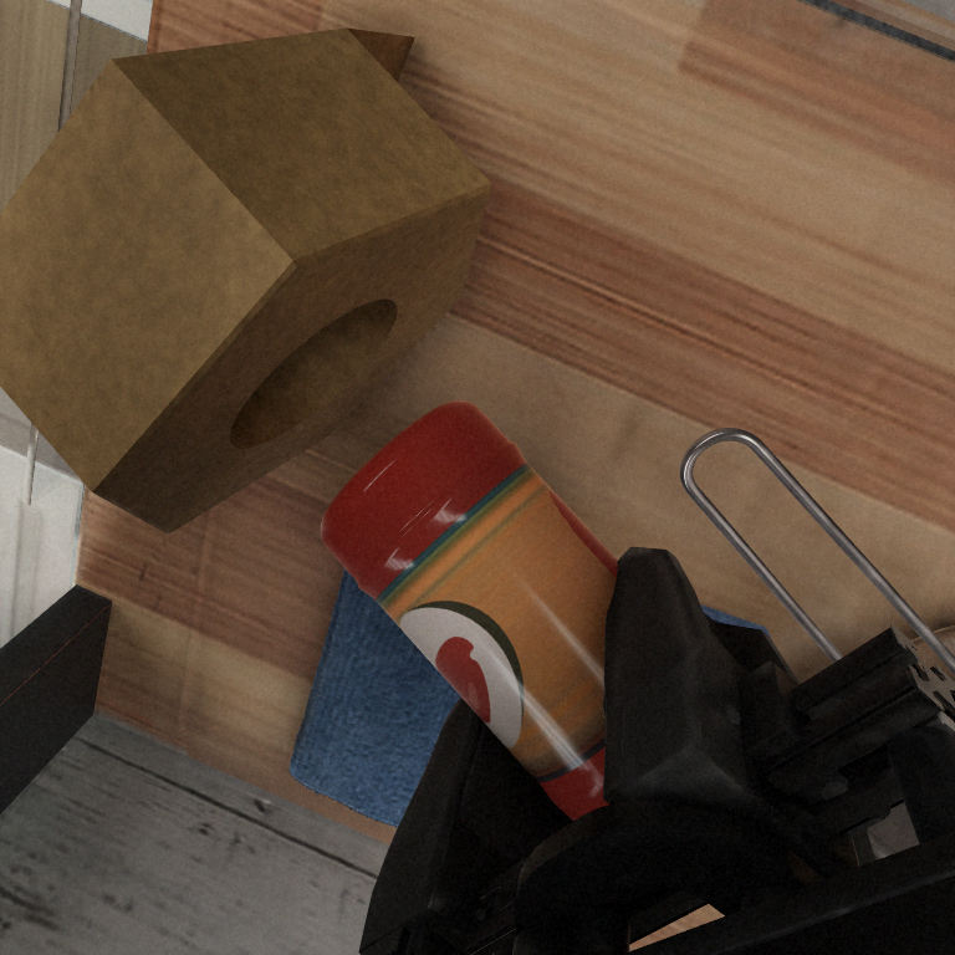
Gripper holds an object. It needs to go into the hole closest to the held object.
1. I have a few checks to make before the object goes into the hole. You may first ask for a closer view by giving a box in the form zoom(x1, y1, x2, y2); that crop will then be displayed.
zoom(150, 240, 730, 820)
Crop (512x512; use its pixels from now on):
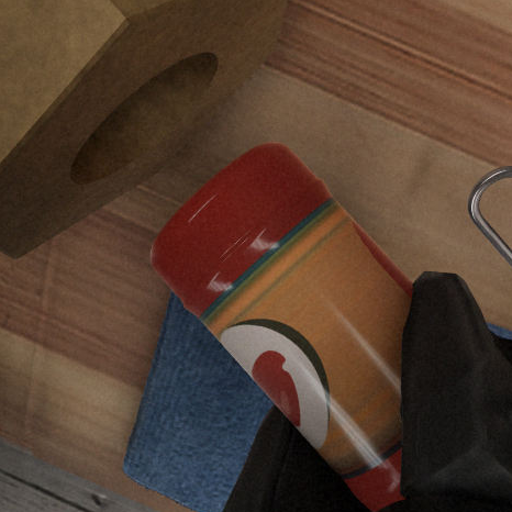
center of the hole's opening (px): (147, 120)
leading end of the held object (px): (210, 194)
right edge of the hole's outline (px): (218, 58)
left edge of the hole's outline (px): (74, 183)
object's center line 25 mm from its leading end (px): (300, 293)
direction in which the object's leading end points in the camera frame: [-0.67, -0.74, 0.07]
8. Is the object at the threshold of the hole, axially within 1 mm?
no
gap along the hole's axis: 0.0193 m
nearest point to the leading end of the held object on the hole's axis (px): (213, 194)
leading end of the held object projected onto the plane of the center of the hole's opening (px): (142, 119)
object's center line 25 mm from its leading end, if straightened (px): (300, 294)
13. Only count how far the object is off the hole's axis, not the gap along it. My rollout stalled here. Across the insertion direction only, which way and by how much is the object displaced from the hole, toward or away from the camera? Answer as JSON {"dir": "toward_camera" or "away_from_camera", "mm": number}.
{"dir": "toward_camera", "mm": 2.6}
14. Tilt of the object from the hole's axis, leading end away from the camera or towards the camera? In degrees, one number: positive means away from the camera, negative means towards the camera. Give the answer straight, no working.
1
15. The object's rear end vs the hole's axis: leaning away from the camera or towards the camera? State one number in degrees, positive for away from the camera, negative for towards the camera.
-1
